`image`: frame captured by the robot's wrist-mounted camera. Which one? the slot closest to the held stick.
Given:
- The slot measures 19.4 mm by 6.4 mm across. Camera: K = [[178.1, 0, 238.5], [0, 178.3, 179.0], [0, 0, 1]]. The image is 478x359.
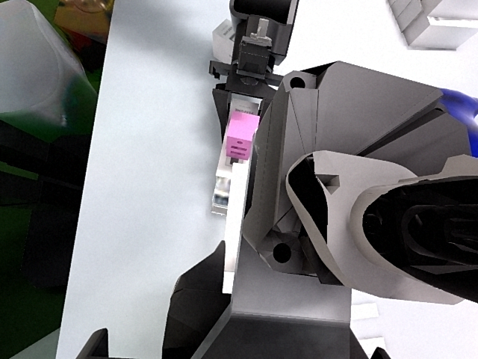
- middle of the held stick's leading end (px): [239, 164]
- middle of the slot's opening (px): [238, 148]
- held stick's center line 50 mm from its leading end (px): [236, 203]
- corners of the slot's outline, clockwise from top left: [230, 145], [247, 148], [246, 151], [230, 147]
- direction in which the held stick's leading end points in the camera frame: [0.07, -0.83, 0.56]
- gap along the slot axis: 19.9 mm
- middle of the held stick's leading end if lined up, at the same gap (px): [235, 163]
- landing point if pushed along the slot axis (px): [242, 148]
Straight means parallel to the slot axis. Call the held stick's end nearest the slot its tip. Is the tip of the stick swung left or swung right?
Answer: It's swung left.
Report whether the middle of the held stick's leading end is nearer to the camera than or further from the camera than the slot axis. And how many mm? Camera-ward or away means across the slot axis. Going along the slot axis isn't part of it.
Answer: Hard to tell from this view: probably between 9.0 mm nearer and 3.0 mm further. A closer look or another angle would help.
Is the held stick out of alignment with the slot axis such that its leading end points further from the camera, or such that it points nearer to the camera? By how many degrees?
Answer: further, 17.9 degrees
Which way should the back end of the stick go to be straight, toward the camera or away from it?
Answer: Away from the camera, by 17.9°.
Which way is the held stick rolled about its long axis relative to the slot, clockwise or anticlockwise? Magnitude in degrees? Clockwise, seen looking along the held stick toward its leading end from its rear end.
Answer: Can't tell exactly from this view: somewhere between 17.0 degrees clockwise and 17.0 degrees anticlockwise. A closer look or another angle would help.
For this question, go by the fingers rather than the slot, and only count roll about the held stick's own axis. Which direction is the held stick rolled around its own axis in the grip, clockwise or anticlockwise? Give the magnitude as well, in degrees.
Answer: Can't tell exactly from this view: somewhere between 14.0 degrees clockwise and 21.0 degrees anticlockwise. I'd look again from closer, or from another side.
